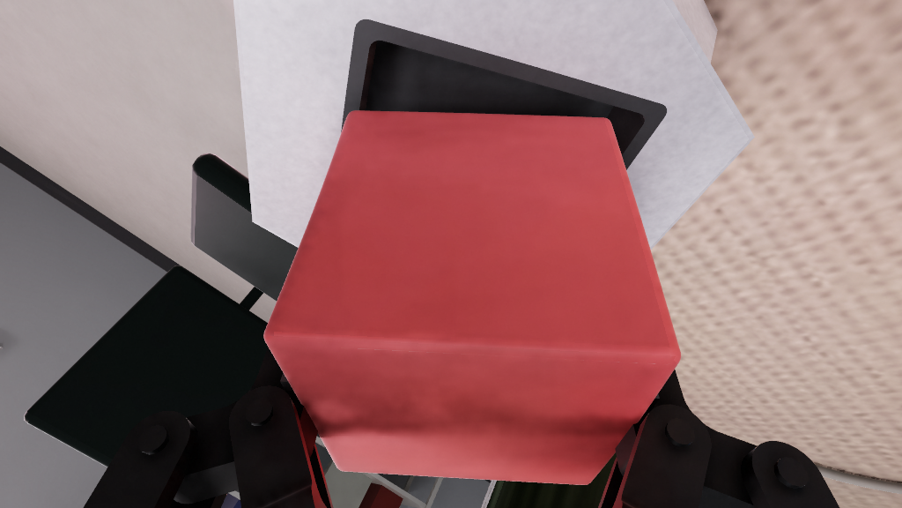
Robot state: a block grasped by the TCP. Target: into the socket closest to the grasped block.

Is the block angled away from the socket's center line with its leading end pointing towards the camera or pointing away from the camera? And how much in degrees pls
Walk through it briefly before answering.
If it were straight, the block would be seen about 44° from end-on
It's seen about 43° from end-on
Its back end leans 44 - 43 = 1° towards the camera, so its leading end points away from the camera
Answer: away, 1°
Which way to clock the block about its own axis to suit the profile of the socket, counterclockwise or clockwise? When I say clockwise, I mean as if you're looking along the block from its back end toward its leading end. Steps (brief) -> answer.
Across its leading end, its midline runs from (362, 204) to (583, 213)
Matched to the socket, that would run from (362, 183) to (573, 233)
So it's rolled about 15° counterclockwise
Answer: clockwise
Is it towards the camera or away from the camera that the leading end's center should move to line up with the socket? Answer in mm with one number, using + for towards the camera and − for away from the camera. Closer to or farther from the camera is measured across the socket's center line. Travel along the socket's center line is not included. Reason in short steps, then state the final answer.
Leading end at (472, 209), socket at (472, 186)
Gap along the axis ≈ 3.9 mm
Pushed straight in, it lands at (472, 200)
Its miss has a component of 14.7 px away from the camera
Scale that way ≈ 2.33 px/mm
Offset = 14.7 / 2.33 = 6.3 mm
Answer: 6.3
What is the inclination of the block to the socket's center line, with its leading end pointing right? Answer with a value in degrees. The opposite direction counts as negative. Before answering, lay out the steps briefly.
Leading end at (472, 209)
50 mm back along its center line: (467, 345)
If it were straight, that would be at (467, 346)
The difference has a component of 0.1 px right
At about 3.97 px/mm, that's 0.1 / 3.97 = 0.0 mm
Its back end leans asin(0.0 / 50) = 0° that way
Answer: 0
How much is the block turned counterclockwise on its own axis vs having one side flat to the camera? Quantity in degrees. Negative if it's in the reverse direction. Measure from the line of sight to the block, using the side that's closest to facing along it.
-1
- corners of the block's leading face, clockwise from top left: (344, 106), (612, 114), (563, 281), (375, 274)
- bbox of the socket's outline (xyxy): [341, 35, 649, 279]
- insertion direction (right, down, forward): [0.05, -0.76, 0.65]
